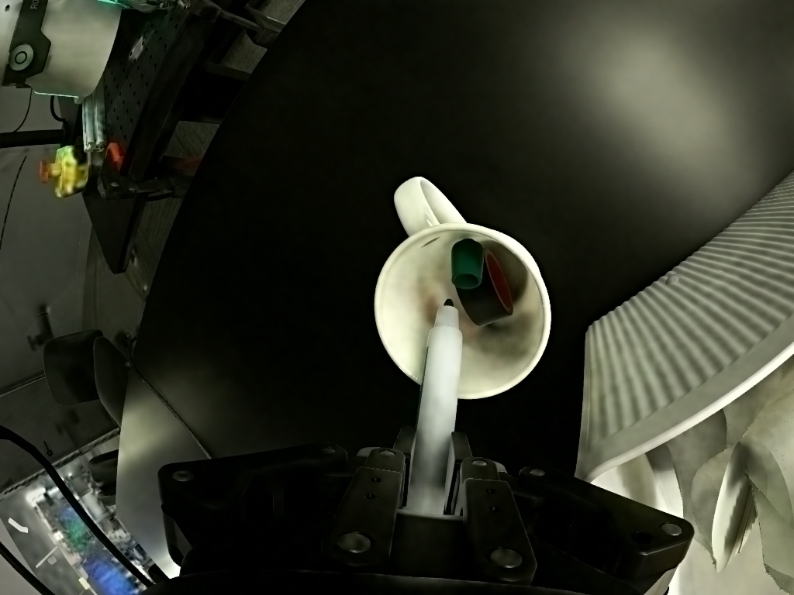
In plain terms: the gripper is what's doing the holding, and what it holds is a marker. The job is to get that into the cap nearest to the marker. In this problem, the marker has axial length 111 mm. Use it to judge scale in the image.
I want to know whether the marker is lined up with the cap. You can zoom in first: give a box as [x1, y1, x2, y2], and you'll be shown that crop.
[390, 260, 500, 370]
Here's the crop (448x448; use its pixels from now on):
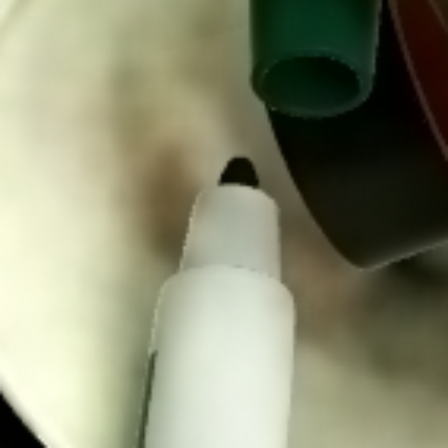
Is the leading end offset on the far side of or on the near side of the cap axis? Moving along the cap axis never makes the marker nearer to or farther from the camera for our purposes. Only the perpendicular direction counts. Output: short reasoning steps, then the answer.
Leading end at (240, 162), cap at (311, 85)
Gap along the axis ≈ 9.9 mm
Pushed straight in, it lands at (247, 101)
Its miss has a component of 22.0 px to the far side
Scale that way ≈ 4.23 px/mm
Offset = 22.0 / 4.23 = 5.2 mm
So: far side
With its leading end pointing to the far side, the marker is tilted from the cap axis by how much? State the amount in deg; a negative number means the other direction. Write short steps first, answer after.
If it were straight, the marker would be seen about 58° from end-on
It's seen about 55° from end-on
Its tail end leans 58 - 55 = 3° to the near side, so its leading end points to the far side
So: +3
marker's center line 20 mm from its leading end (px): (227, 292)
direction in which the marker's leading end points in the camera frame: [0.16, -0.81, 0.56]
